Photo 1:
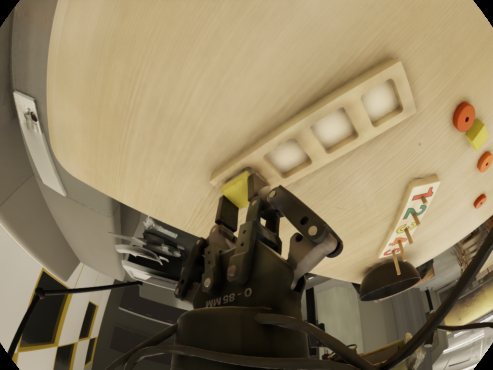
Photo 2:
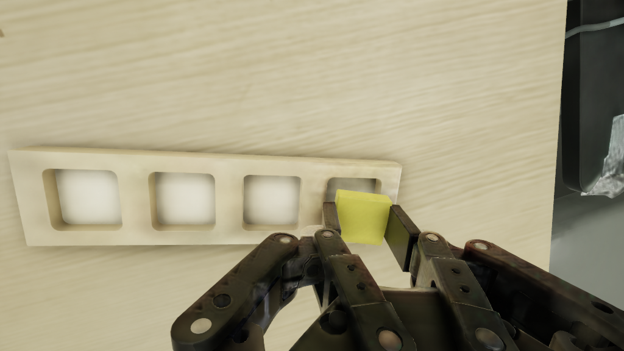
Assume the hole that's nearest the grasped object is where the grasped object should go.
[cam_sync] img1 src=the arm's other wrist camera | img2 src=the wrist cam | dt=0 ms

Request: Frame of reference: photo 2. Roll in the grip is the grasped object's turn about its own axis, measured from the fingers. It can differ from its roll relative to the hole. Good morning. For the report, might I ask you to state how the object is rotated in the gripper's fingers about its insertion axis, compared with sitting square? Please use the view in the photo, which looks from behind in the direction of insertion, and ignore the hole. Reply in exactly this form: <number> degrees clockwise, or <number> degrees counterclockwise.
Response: 6 degrees clockwise

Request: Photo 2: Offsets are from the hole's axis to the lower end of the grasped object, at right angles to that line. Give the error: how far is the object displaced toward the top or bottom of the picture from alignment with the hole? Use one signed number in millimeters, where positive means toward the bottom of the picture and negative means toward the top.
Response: +3.4 mm

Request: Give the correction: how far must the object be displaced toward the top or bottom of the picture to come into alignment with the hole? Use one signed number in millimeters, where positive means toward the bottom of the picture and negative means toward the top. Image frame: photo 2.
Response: -3.4 mm

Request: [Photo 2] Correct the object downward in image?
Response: No

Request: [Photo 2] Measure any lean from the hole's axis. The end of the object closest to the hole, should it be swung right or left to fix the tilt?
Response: It should be swung left.

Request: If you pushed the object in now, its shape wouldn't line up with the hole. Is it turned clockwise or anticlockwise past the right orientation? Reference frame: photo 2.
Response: It's turned clockwise past it.

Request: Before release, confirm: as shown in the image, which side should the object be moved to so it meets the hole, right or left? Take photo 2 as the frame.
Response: Left

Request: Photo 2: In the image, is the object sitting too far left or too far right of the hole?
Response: Right

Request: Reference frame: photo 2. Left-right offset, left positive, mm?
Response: -1.8 mm
